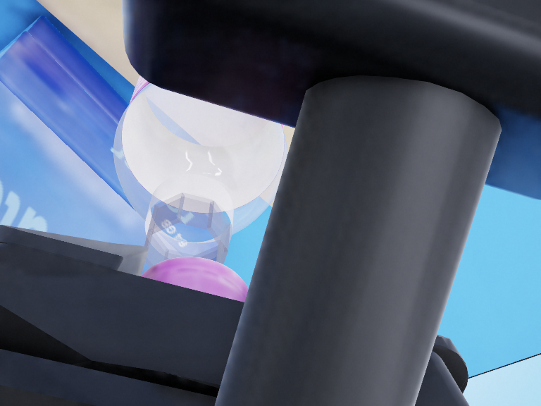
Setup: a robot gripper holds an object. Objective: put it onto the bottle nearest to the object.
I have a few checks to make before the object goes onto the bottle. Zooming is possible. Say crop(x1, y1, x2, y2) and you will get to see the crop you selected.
crop(110, 150, 320, 360)
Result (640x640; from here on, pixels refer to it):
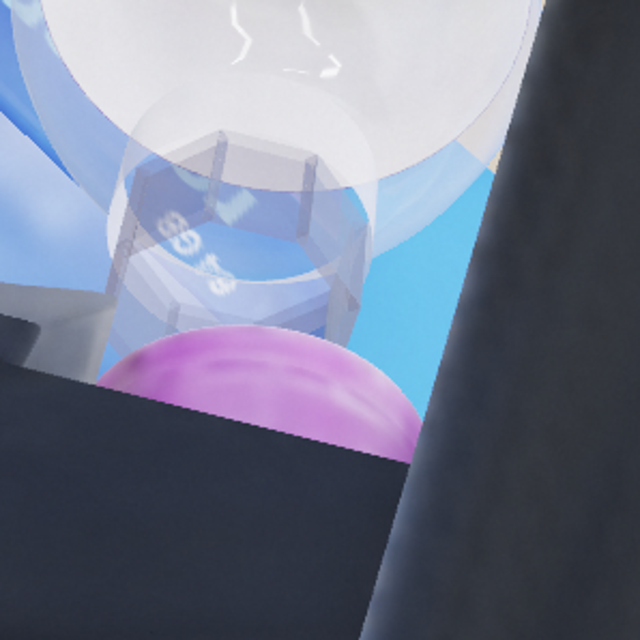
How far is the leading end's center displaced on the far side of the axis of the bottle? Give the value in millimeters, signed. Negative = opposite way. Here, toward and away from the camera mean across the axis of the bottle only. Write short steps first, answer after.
Leading end at (252, 457), bottle at (227, 317)
Gap along the axis ≈ 20.7 mm
Pushed straight on, it lands at (273, 304)
Its miss has a component of 18.4 px closer to the camera
Scale that way ≈ 8.41 px/mm
Offset = 18.4 / 8.41 = 2.2 mm
Answer: -2.2
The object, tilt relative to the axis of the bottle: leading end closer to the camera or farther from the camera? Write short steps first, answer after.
If it were straight, the object would be seen about 43° from end-on
It's seen about 45° from end-on
Its rear end leans 45 - 43 = 2° farther from the camera, so its leading end points closer to the camera
Answer: Closer
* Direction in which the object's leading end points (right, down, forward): [0.00, -0.60, 0.80]
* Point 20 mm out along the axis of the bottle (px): (203, 464)
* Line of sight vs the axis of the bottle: 39 deg
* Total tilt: 3 deg
